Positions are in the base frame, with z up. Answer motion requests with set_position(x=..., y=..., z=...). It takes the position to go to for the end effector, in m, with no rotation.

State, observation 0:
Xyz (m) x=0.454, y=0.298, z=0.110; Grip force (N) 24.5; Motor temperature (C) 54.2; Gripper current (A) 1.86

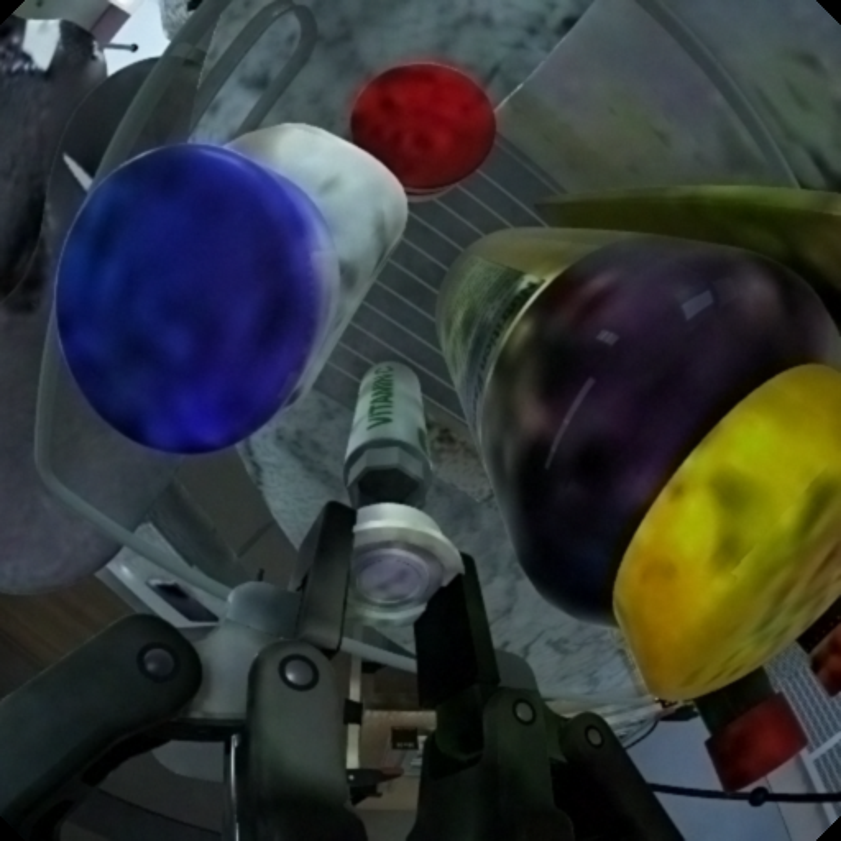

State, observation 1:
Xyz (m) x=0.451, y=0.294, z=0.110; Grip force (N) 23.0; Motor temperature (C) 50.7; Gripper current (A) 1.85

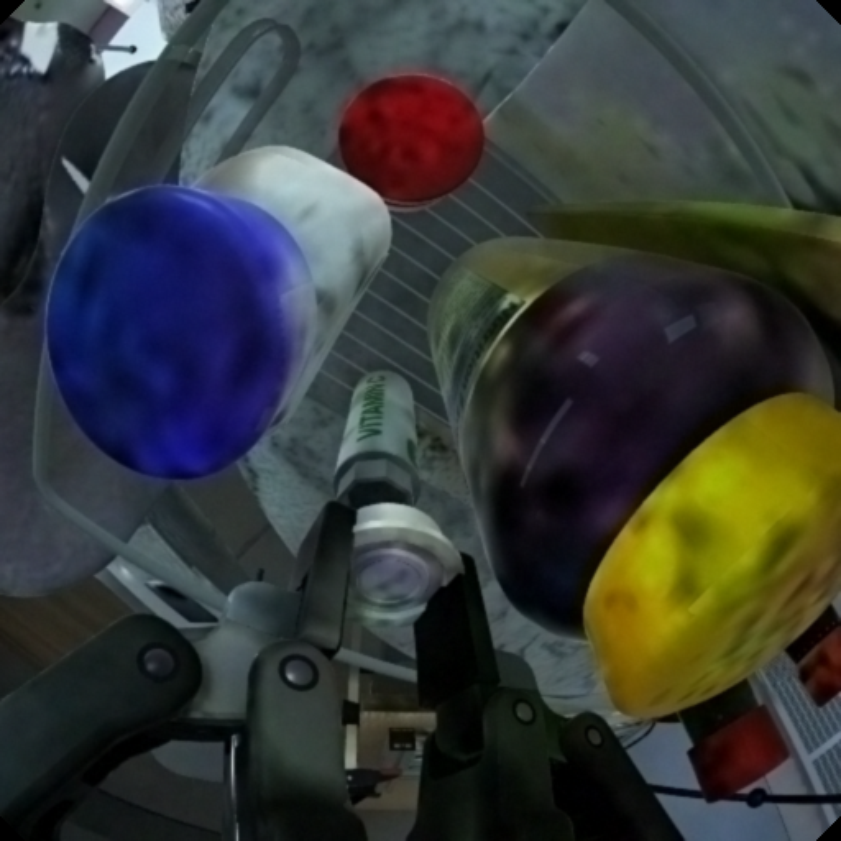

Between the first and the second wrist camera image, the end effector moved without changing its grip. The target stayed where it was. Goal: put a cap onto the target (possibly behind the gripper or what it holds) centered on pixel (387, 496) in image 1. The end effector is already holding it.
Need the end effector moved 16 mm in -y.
set_position(x=0.451, y=0.278, z=0.110)
